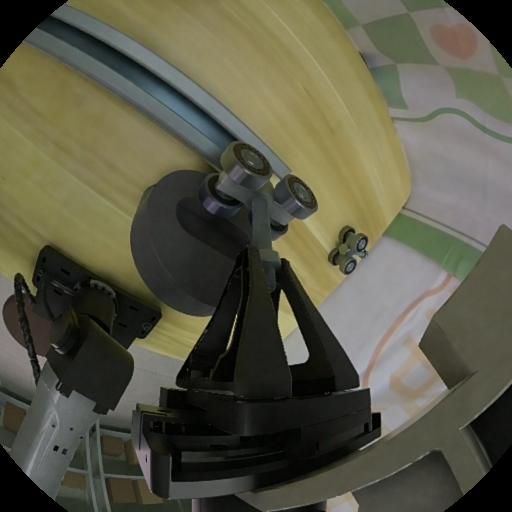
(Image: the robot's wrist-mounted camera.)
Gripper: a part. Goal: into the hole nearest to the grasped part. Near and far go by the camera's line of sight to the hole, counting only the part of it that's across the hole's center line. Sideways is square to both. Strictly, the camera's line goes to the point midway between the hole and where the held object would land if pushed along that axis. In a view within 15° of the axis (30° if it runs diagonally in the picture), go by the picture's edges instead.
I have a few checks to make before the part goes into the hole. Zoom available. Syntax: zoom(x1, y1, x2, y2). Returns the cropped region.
zoom(130, 130, 330, 330)
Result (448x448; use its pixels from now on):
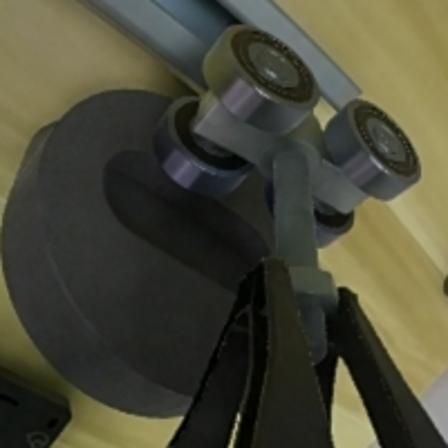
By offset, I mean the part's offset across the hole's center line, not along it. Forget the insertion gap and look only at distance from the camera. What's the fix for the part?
Move it toward the camera.
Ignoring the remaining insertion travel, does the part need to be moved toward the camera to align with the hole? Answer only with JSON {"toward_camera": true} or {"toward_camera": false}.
{"toward_camera": true}
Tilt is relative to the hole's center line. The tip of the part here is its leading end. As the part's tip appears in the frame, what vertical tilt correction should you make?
Tip tilted up
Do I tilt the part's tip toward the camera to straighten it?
Yes.
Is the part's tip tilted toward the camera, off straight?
No.
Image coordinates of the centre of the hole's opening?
(198, 227)
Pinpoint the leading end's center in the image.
(251, 183)
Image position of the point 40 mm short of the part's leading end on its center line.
(321, 115)
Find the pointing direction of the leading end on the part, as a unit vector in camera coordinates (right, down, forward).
[-0.59, 0.42, 0.69]
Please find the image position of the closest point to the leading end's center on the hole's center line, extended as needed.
(235, 201)
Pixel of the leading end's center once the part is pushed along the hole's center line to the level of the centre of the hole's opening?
(215, 208)
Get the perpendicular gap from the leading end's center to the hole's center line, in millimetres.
15.2 mm
